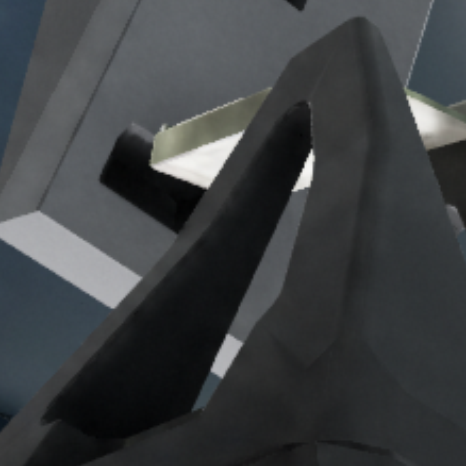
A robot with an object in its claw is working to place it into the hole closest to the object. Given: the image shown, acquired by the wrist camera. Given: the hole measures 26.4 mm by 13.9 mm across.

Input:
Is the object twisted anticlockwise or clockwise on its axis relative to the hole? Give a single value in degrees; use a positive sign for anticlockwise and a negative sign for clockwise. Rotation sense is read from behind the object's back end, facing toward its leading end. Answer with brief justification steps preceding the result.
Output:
Across its leading end, its midline runs from (199, 186) to (206, 142)
Matched to the hole, that would run from (194, 184) to (210, 144)
So it's rolled about 13° anticlockwise
So: 13

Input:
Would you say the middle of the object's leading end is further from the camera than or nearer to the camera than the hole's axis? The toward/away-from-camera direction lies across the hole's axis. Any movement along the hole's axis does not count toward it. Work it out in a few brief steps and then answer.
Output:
Leading end at (202, 164), hole at (168, 186)
Gap along the axis ≈ 20.7 mm
Pushed straight in, it lands at (138, 183)
Its miss has a component of 28.2 px nearer to the camera
Scale that way ≈ 4.56 px/mm
Offset = 28.2 / 4.56 = 6.2 mm
So: Nearer

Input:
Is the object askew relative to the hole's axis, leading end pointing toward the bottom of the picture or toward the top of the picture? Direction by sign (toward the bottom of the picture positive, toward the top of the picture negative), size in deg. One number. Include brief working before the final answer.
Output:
Leading end at (202, 164)
50 mm back along its center line: (412, 91)
If it were straight, that would be at (412, 100)
The difference has a component of 8.9 px toward the top of the picture
At about 7.52 px/mm, that's 8.9 / 7.52 = 1.2 mm
Its back end leans asin(1.2 / 50) = 1° that way, so its leading end points toward the bottom of the picture
So: 1

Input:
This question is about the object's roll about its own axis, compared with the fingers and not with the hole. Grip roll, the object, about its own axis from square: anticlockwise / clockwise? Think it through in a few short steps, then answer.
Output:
Across its leading end, its midline runs from (199, 186) to (206, 142)
Square in the fingers, that would run from (195, 184) to (210, 144)
So it's rolled about 12° anticlockwise
So: Anticlockwise

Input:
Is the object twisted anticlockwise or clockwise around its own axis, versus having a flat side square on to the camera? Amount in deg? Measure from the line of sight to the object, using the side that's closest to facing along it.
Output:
Clockwise, 34°

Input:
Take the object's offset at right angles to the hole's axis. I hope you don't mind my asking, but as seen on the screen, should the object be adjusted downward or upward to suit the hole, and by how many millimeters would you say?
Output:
Downward, 1.9 mm

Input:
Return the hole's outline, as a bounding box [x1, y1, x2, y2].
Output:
[99, 125, 226, 253]

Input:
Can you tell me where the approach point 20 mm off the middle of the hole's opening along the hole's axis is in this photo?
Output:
(231, 167)

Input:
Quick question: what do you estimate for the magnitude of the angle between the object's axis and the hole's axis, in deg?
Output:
1°
